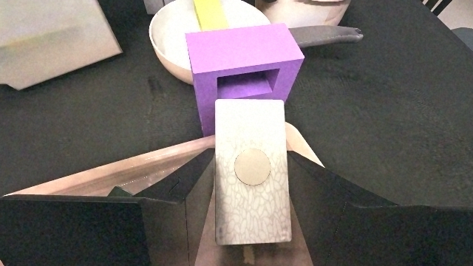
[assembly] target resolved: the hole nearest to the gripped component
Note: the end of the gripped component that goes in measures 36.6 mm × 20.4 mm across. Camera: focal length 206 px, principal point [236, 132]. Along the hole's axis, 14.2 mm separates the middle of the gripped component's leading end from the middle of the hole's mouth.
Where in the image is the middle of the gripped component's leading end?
[247, 105]

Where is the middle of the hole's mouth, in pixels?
[247, 85]

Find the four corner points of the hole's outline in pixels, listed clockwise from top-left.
[216, 77], [280, 68], [272, 92], [217, 101]

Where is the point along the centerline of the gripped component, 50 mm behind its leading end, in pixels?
[249, 195]

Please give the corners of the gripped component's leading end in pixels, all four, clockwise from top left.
[215, 98], [283, 99], [273, 110], [215, 110]

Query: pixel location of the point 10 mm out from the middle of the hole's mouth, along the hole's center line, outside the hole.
[252, 98]

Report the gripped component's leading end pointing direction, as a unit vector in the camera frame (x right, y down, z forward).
[-0.02, -0.98, 0.20]

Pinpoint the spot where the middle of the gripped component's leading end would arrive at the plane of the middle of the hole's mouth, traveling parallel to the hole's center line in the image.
[241, 86]

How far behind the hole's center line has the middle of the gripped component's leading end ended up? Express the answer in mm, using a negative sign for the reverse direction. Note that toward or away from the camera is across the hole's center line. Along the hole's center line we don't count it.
-1.1

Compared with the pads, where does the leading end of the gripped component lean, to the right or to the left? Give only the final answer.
left

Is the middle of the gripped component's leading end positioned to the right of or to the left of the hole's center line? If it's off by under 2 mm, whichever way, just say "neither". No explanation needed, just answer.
left

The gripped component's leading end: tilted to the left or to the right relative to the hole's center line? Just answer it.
right

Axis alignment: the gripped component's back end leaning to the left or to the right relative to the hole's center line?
left

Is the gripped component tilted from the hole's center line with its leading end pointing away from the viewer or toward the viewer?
toward

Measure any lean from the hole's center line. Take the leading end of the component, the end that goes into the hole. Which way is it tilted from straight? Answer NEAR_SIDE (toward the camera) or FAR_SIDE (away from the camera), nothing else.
NEAR_SIDE

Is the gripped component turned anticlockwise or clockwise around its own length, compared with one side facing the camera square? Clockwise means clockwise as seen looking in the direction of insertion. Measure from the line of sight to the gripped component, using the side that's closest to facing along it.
clockwise

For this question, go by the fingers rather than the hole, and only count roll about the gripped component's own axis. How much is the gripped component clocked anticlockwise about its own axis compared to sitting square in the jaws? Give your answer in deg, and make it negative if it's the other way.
-3
